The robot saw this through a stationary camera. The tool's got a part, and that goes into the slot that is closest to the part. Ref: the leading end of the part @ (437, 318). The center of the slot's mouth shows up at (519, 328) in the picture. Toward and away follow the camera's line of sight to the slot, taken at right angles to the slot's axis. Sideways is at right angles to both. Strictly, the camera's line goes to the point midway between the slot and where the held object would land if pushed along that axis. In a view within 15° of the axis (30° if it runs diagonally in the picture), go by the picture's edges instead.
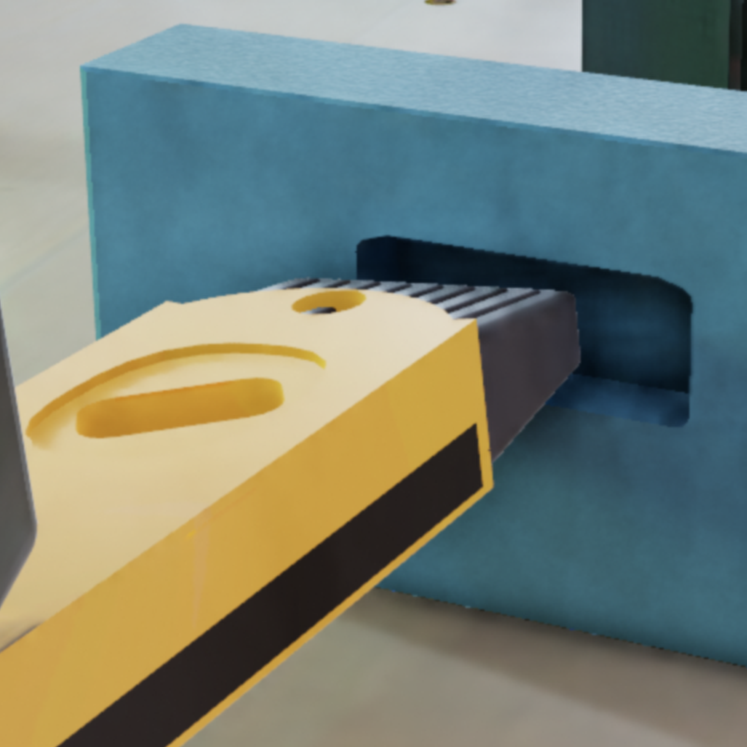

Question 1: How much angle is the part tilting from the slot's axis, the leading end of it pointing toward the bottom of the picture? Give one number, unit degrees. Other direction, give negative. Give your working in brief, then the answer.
Leading end at (437, 318)
50 mm back along its center line: (228, 461)
If it were straight, that would be at (228, 462)
The difference has a component of 1.1 px toward the top of the picture
At about 9.24 px/mm, that's 1.1 / 9.24 = 0.1 mm
Its rear end leans asin(0.1 / 50) = 0° that way
=> 0
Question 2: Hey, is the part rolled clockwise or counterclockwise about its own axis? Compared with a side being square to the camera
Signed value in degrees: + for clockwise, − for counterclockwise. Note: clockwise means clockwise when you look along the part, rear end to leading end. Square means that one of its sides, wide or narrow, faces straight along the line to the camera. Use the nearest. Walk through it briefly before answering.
Across its leading end, its midline runs from (433, 280) to (441, 355)
Square to the camera, that would run from (415, 285) to (460, 350)
So it's rolled about 33° clockwise
=> 33
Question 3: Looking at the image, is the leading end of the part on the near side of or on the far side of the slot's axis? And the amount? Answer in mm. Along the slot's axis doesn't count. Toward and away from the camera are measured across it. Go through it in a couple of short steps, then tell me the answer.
Leading end at (437, 318), slot at (519, 328)
Gap along the axis ≈ 0.1 mm
Pushed straight in, it lands at (437, 318)
Its miss has a component of 60.0 px to the far side
Scale that way ≈ 6.86 px/mm
Offset = 60.0 / 6.86 = 8.7 mm
=> far side, 8.7 mm
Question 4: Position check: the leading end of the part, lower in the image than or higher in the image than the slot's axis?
higher
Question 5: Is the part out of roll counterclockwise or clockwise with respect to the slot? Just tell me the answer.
counterclockwise
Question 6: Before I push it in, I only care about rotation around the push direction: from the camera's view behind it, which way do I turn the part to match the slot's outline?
Clockwise
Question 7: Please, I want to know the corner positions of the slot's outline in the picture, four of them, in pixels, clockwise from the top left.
(355, 230), (692, 282), (688, 430), (358, 371)
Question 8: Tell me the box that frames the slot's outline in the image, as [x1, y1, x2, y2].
[355, 230, 692, 430]
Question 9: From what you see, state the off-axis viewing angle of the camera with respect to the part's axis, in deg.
33°
